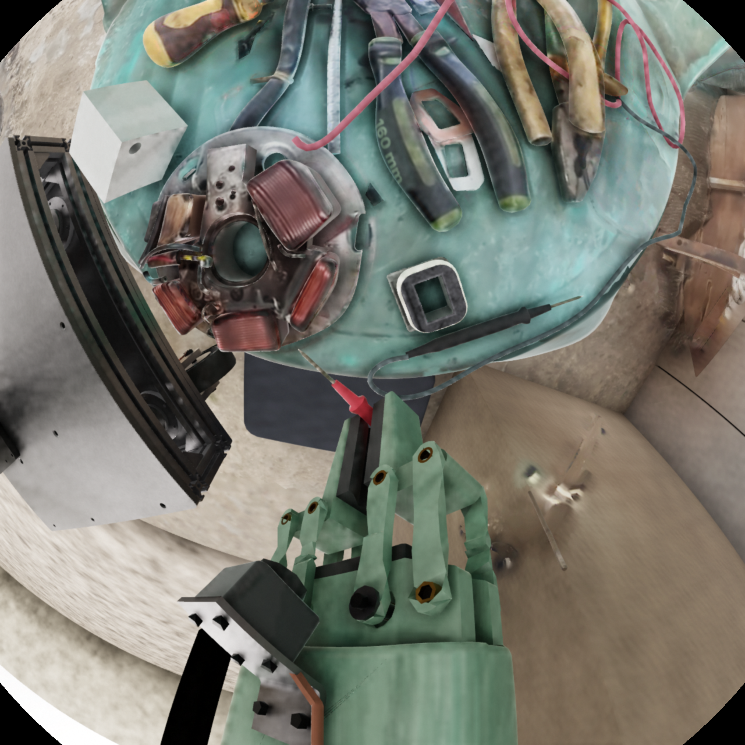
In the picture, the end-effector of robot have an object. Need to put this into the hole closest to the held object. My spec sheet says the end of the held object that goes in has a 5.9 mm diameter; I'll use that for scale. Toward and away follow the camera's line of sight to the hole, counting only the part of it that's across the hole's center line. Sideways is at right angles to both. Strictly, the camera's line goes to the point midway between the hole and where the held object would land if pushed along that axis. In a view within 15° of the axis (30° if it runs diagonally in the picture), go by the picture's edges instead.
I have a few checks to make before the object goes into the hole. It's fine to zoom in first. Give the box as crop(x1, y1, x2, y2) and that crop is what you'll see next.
crop(20, 40, 400, 420)
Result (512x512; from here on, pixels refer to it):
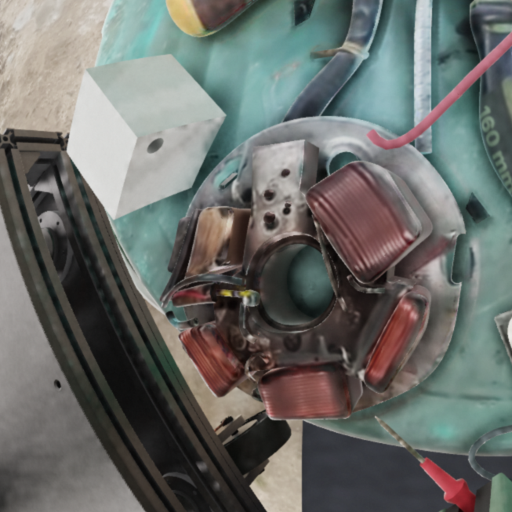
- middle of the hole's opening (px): (155, 145)
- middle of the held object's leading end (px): (373, 415)
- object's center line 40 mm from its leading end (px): (454, 490)
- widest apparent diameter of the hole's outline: 20 px
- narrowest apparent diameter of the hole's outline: 10 px
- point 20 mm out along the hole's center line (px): (182, 179)
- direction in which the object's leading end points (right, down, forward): [-0.67, -0.66, -0.35]
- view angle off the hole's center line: 54°
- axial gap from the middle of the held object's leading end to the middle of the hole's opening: 126.5 mm
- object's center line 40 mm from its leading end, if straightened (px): (448, 496)
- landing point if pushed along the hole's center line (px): (155, 158)
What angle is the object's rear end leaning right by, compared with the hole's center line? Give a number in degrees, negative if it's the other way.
+5
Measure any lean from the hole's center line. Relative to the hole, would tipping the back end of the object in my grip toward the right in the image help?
No
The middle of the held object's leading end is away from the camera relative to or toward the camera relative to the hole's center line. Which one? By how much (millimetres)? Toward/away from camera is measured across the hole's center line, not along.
away, 6.8 mm
